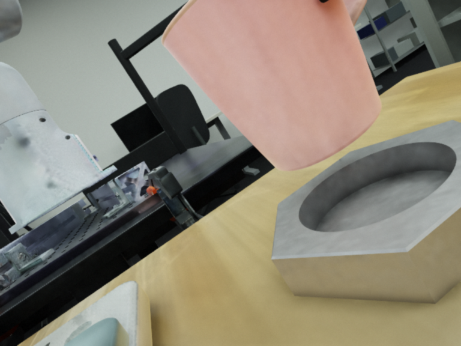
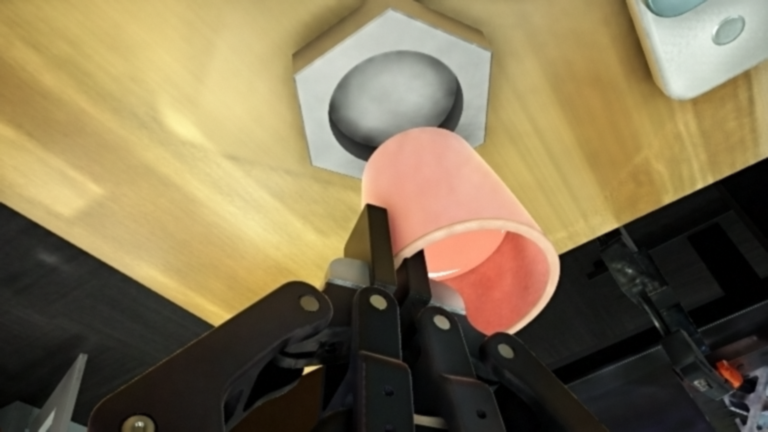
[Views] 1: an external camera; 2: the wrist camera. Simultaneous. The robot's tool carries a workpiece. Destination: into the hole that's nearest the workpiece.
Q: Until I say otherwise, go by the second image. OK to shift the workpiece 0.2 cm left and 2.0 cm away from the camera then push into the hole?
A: Not yet. That move goes the wrong way. Swing the workpiece's tail end 4 degrees left and 4 degrees away from the camera, pivoting on its leading end. Move the workpiece 0.2 cm left and 2.0 cm toward the camera. Then guide it straight in.
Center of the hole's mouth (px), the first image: (368, 183)
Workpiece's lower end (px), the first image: (326, 137)
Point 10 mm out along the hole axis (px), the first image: (355, 159)
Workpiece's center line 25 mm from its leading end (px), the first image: (292, 85)
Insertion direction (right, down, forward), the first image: [0.52, 0.83, 0.19]
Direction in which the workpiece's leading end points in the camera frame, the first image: [0.58, 0.78, 0.23]
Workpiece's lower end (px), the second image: (418, 175)
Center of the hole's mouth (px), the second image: (396, 112)
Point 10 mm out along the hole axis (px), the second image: (400, 127)
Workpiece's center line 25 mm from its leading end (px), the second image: (433, 214)
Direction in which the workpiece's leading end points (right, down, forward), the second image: [-0.18, -0.64, 0.74]
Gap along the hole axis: 1.7 cm
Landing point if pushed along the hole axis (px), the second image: (411, 148)
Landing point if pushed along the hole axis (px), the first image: (345, 172)
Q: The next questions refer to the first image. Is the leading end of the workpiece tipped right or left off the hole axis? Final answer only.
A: Right
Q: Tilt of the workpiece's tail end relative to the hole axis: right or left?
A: Left
